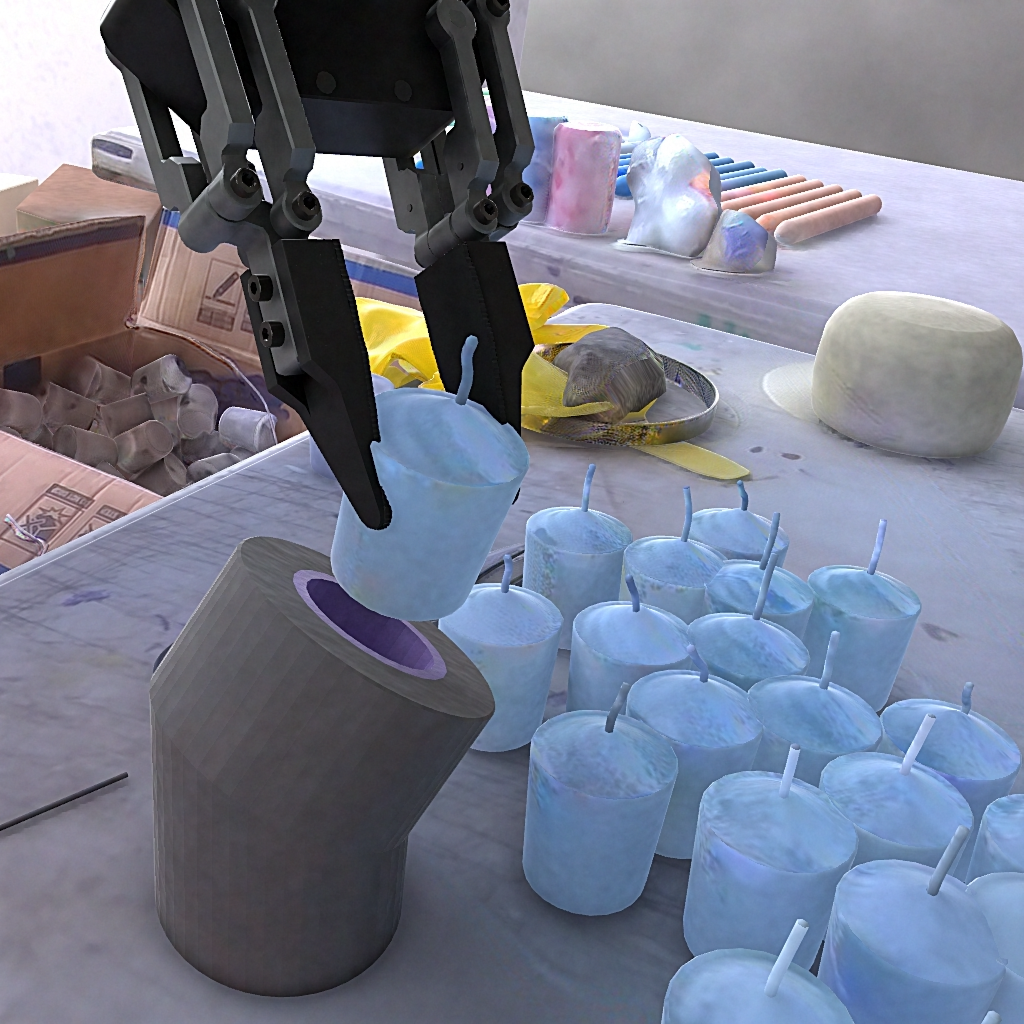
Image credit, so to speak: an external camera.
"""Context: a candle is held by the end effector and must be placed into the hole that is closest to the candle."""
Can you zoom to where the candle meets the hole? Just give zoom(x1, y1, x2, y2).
zoom(190, 170, 740, 720)
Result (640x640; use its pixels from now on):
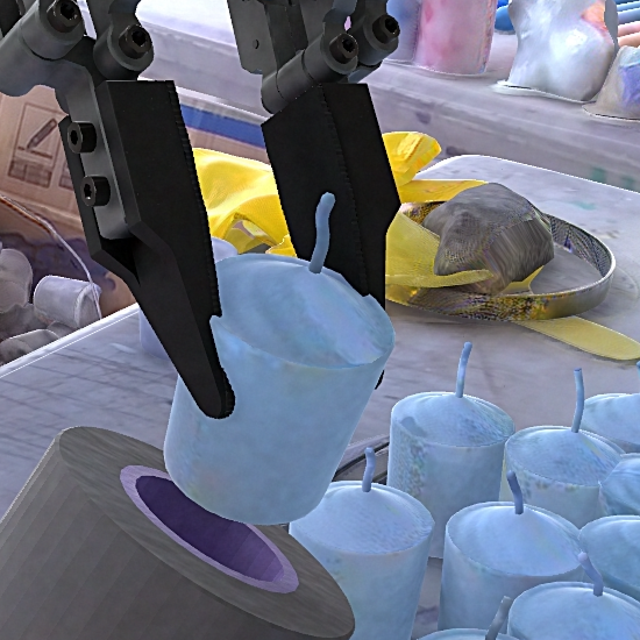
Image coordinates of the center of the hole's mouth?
(210, 527)
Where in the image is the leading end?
(243, 472)
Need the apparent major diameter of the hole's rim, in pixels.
177
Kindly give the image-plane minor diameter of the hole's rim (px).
49
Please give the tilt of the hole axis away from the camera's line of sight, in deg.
74
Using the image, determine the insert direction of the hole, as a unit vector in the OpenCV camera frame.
[-0.56, 0.81, 0.13]
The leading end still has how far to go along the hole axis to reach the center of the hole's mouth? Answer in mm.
13.6 mm
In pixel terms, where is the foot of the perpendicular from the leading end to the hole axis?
(247, 473)
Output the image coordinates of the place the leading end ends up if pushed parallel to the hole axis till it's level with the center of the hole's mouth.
(206, 527)
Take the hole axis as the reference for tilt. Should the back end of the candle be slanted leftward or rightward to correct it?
It should be slanted rightward.
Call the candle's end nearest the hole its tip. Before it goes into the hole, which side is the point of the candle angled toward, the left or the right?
It's angled toward the right.
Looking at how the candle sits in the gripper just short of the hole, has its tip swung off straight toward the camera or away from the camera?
Its tip has swung 26° away from the camera.
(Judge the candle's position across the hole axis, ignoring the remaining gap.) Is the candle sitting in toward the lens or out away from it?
in
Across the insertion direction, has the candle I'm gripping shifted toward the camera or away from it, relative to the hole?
It has shifted toward the camera.
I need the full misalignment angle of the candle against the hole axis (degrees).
28
